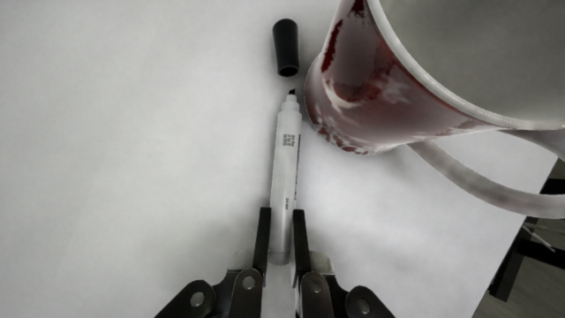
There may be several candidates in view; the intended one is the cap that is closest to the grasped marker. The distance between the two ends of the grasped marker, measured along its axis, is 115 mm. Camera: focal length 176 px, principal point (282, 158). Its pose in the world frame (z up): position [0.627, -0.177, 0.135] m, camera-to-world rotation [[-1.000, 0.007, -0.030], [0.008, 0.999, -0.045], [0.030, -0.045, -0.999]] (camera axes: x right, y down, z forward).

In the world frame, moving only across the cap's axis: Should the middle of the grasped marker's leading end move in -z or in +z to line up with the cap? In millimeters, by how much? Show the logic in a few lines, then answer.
Move right ≈ -2.0 mm, along [-0.99, -0.06, 0.11]
Move away from the camera ≈ 1.4 mm, along [-0.11, -0.01, -0.99]
z: -2.0 × 0.11 + 1.4 × -0.99 = -1.6 mm
=> -z, 1.6 mm

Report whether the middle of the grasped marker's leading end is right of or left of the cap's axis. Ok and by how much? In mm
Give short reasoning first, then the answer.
Leading end at (292, 89), cap at (288, 71)
Gap along the axis ≈ 14.0 mm
Pushed straight in, it lands at (291, 70)
Its miss has a component of 2.8 px right
Scale that way ≈ 1.38 px/mm
Offset = 2.8 / 1.38 = 2.0 mm
=> right, 2.0 mm

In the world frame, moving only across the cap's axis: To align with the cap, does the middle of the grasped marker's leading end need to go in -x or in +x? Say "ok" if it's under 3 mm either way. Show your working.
Move right ≈ -2.0 mm, along [-0.99, -0.06, 0.11]
Move away from the camera ≈ 1.4 mm, along [-0.11, -0.01, -0.99]
x: -2.0 × -0.99 + 1.4 × -0.11 = 1.8 mm
=> ok

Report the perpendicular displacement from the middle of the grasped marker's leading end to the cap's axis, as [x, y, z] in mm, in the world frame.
[1.8, 0.1, -1.6]

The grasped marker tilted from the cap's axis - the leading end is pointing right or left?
right

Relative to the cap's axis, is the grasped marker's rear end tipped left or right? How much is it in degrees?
left, 8°

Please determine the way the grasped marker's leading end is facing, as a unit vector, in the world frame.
[-0.09, -0.99, -0.09]

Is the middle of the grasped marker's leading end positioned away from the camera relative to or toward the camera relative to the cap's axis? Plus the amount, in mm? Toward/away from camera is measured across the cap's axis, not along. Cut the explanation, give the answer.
toward, 1.4 mm

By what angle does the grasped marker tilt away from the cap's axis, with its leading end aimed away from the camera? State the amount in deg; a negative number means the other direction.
6

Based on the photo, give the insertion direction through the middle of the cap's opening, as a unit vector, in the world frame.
[0.07, -1.00, 0.00]
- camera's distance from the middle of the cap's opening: 14.4 cm
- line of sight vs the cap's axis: 62°
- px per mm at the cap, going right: 1.4
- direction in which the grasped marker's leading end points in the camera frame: [0.08, -0.99, 0.13]
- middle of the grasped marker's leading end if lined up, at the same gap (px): (290, 90)
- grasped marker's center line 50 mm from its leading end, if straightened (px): (298, 158)
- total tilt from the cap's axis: 10°
